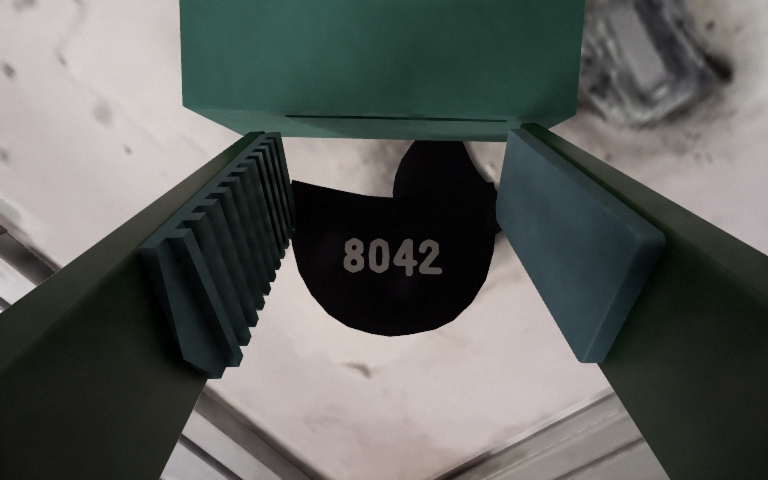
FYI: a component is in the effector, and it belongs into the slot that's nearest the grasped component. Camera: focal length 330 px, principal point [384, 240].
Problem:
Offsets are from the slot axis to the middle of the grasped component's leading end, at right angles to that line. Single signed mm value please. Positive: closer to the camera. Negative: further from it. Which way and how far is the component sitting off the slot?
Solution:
-4.3
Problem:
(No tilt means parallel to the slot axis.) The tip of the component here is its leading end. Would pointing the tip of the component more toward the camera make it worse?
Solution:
No
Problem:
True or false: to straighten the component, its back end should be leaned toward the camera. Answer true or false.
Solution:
false
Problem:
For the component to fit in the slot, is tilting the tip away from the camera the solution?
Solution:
No
